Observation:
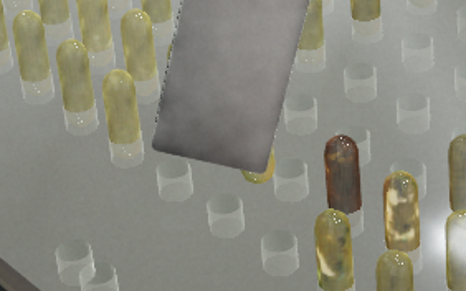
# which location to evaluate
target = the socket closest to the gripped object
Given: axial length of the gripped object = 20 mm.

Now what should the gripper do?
Move the gripped object 2.3 mm right and 0.6 mm towards the camera. Then push it straight in.
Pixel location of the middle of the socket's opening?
[278, 241]
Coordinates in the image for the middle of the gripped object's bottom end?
[259, 180]
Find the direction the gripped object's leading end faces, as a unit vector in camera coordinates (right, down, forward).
[0.11, 0.83, 0.54]
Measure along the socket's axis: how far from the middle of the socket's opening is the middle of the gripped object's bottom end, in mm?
12.9 mm
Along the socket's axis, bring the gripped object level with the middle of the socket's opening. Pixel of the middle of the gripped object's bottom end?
[265, 240]
